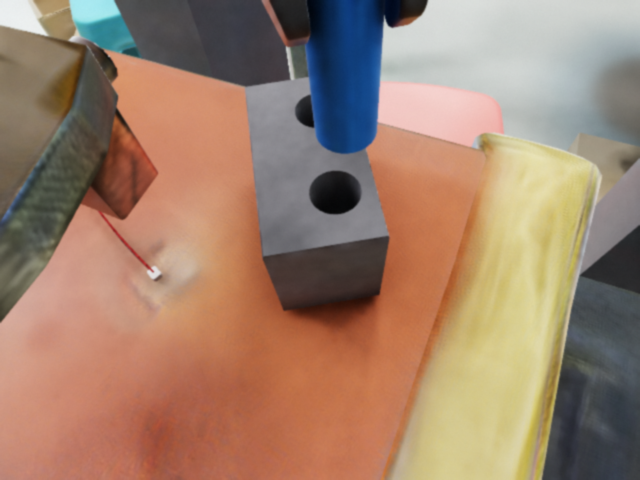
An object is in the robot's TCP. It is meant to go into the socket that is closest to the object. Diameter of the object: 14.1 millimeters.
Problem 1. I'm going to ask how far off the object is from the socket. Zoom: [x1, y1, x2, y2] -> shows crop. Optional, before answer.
[220, 0, 520, 300]
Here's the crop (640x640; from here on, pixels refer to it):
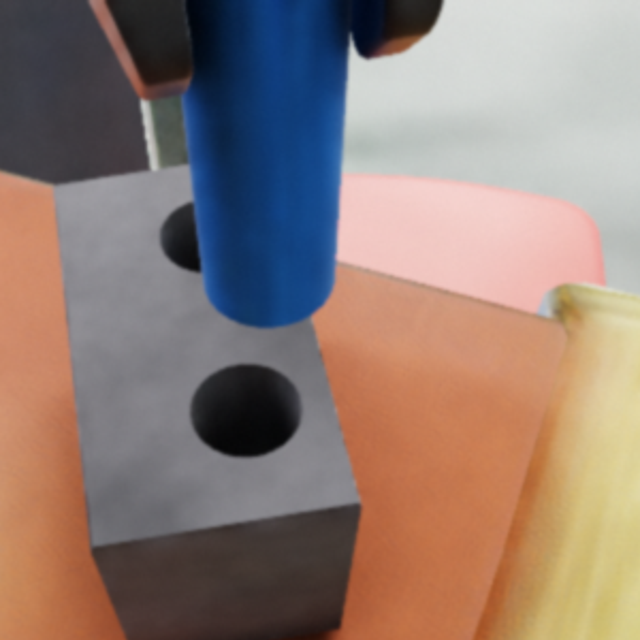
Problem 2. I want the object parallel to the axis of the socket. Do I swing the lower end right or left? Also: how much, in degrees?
1° left
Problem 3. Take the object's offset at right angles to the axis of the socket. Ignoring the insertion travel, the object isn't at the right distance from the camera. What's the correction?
Move it farther from the camera.
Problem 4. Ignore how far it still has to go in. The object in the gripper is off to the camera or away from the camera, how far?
To the camera, 1.1 mm.
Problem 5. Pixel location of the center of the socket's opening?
(245, 409)
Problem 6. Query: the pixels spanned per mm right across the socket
7.5
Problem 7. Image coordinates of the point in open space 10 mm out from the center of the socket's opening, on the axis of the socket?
(243, 364)
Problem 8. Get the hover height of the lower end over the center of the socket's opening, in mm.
26.0
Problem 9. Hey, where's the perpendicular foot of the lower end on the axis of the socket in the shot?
(239, 275)
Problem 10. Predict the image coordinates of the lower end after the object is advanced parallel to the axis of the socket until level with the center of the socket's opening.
(270, 415)
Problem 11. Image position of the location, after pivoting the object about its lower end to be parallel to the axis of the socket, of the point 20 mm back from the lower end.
(267, 128)
